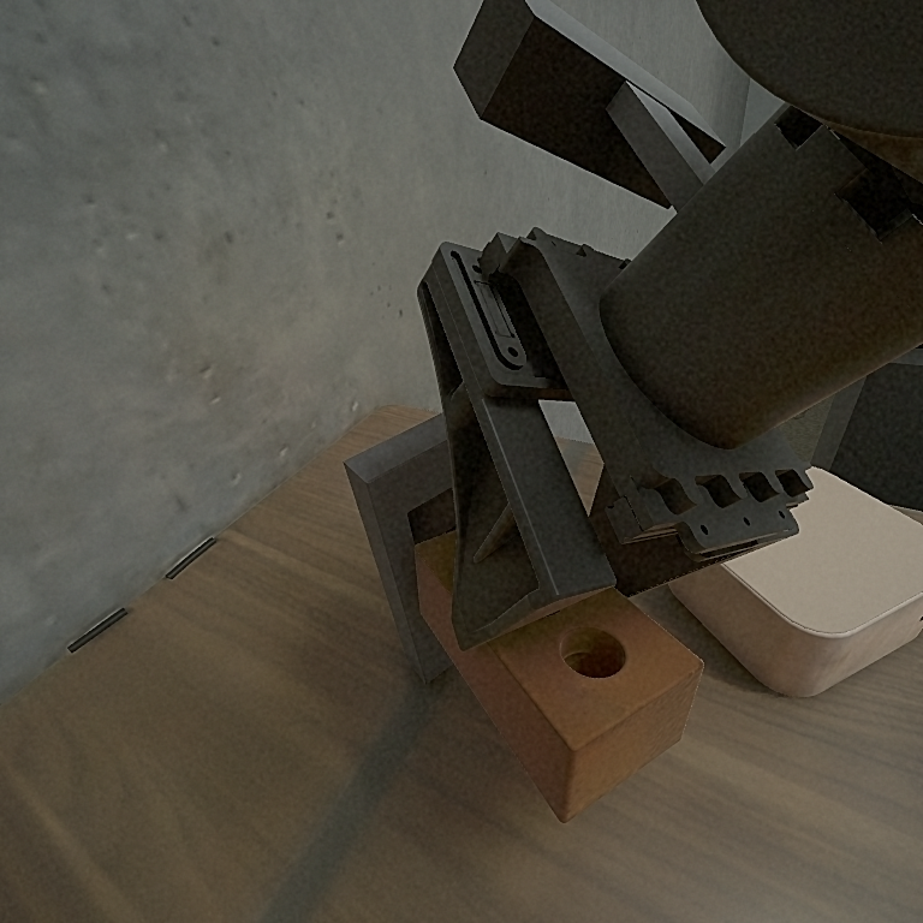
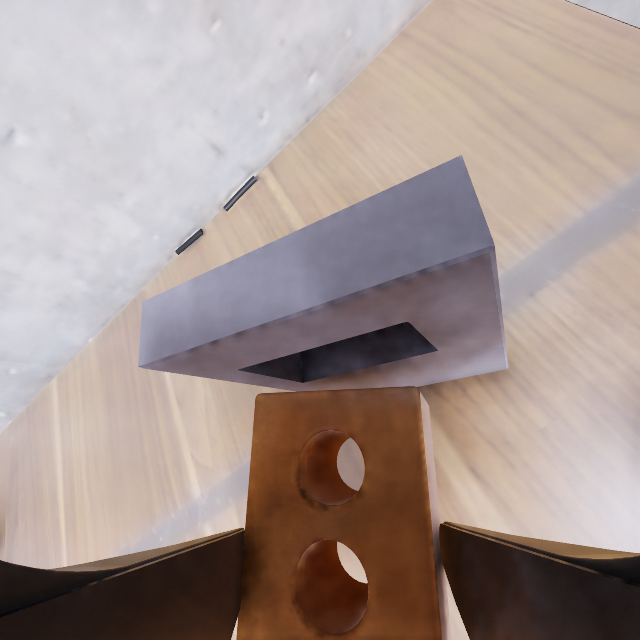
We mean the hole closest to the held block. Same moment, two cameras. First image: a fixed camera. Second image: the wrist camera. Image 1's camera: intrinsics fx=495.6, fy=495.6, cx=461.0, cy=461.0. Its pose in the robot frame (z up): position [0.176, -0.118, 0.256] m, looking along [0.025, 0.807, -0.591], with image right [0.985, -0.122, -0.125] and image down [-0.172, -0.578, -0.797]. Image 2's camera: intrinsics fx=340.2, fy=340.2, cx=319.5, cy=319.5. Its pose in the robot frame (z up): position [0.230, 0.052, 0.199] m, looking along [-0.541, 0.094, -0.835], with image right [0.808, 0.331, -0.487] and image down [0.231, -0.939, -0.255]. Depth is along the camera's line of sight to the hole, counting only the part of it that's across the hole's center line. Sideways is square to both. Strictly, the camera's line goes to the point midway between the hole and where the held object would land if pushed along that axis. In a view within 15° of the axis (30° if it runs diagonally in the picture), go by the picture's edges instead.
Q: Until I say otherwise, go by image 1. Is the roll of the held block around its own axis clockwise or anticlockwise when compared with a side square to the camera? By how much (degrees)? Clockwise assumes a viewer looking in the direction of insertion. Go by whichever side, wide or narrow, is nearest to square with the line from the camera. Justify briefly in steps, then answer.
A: Across its leading end, its midline runs from (415, 579) to (516, 539)
Square to the camera, that would run from (425, 599) to (510, 519)
So it's rolled about 30° clockwise
Answer: clockwise, 30°

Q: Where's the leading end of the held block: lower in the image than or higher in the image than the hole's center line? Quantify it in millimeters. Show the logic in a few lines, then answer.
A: Leading end at (468, 558), hole at (463, 516)
Gap along the axis ≈ 10.0 mm
Pushed straight in, it lands at (455, 547)
Its miss has a component of 29.0 px toward the bottom of the picture
Scale that way ≈ 2.14 px/mm
Offset = 29.0 / 2.14 = 13.6 mm
Answer: lower, 13.6 mm

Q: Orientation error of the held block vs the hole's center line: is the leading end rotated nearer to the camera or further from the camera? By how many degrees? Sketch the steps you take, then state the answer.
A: Leading end at (468, 558)
50 mm back along its center line: (534, 631)
If it were straight, that would be at (546, 627)
The difference has a component of 6.5 px nearer to the camera
At about 1.13 px/mm, that's 6.5 / 1.13 = 5.8 mm
Its back end leans asin(5.8 / 50) = 7° that way, so its leading end points further from the camera
Answer: further, 7°

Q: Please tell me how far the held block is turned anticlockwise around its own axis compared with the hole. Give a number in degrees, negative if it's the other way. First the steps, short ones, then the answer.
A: Across its leading end, its midline runs from (415, 579) to (516, 539)
Matched to the hole, that would run from (417, 586) to (516, 533)
So it's rolled about 8° clockwise
Answer: -8

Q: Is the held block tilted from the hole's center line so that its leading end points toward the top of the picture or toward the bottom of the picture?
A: up

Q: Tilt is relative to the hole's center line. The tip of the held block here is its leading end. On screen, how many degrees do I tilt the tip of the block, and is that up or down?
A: 5°, down

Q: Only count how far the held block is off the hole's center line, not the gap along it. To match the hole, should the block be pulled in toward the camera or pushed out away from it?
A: Pulled in
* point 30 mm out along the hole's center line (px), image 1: (506, 550)
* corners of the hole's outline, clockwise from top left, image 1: (406, 512), (504, 456), (509, 518), (422, 575)
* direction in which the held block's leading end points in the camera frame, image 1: [-0.49, -0.41, 0.77]
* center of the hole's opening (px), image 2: (342, 359)
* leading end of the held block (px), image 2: (347, 397)
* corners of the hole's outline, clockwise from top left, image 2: (236, 369), (407, 321), (438, 350), (303, 382)
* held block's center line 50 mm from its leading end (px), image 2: (349, 561)
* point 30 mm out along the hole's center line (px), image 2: (357, 458)
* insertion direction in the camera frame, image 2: [-0.13, -0.93, 0.36]
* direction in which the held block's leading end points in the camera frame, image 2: [0.01, -0.94, 0.35]
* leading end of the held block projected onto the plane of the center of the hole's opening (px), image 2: (343, 370)
